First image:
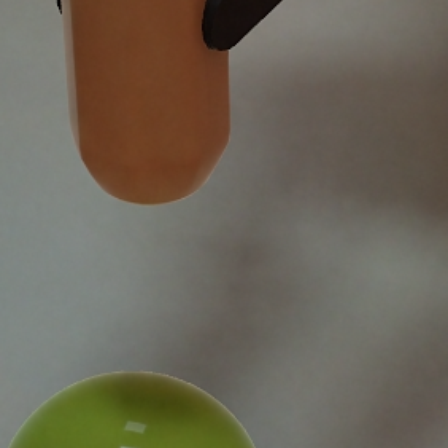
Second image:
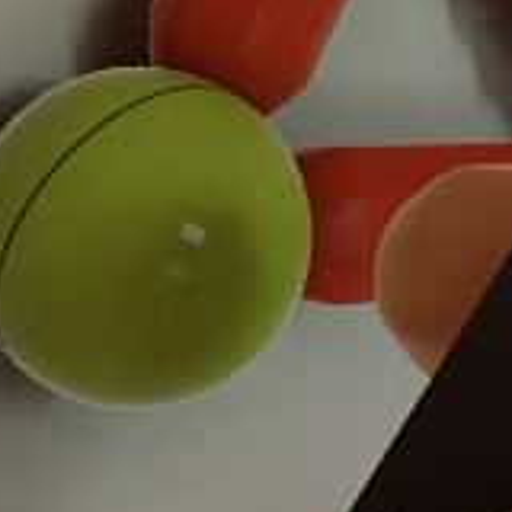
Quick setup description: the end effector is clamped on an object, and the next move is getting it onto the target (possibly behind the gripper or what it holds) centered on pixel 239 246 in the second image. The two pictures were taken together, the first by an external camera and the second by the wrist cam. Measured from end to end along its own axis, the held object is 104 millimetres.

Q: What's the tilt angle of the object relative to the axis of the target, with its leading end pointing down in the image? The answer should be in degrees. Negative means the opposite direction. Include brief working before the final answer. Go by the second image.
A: Leading end at x=234, y=245
30 mm back along its center line: x=461, y=276
If it were straight, that would be at x=457, y=268
The difference has a component of 7.5 px down in the image
At about 12.92 px/mm, that's 7.5 / 12.92 = 0.6 mm
Its tail end leans asin(0.6 / 30) = 1° that way, so its leading end points up in the image
Answer: -1

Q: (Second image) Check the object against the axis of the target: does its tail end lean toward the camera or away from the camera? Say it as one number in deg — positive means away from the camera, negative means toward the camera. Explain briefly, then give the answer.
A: If it were straight, the object would be seen about 35° from end-on
It's seen about 36° from end-on
Its tail end leans 36 - 35 = 1° away from the camera, so its leading end points toward the camera
Answer: +1

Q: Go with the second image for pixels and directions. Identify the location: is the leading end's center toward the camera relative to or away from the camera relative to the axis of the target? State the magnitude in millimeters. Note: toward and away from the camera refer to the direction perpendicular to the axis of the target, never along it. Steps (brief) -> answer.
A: The second image: leading end at x=234, y=245, target at x=239, y=246
The first image: leading end at x=161, y=363, target at x=128, y=398
Let g be the gap along the axis, d the offset away from the second image's camera, and s the offset downward in the second image
s ≈ -0.1 mm
In the second image it looks -0.5 mm out along the axis: 0.58 g + 0.82 d = -0.5
In the first image it looks 4.2 mm out along the axis: 0.8 g - 0.04 d + 0.6 s = 4.2
Solving: g = 5.1 mm, d = -4.2 mm
Answer: 4.2 mm toward
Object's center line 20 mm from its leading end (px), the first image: x=155, y=225
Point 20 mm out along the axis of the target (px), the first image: x=124, y=264
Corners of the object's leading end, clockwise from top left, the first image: x=61, y=329, x=224, y=304, x=264, y=398, x=94, y=426
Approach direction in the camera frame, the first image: [-0.05, 0.81, 0.58]
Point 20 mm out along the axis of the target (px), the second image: x=374, y=260
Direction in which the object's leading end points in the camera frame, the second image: [-0.71, -0.02, 0.71]
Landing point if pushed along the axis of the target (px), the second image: x=202, y=242
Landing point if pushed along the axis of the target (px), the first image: x=162, y=396
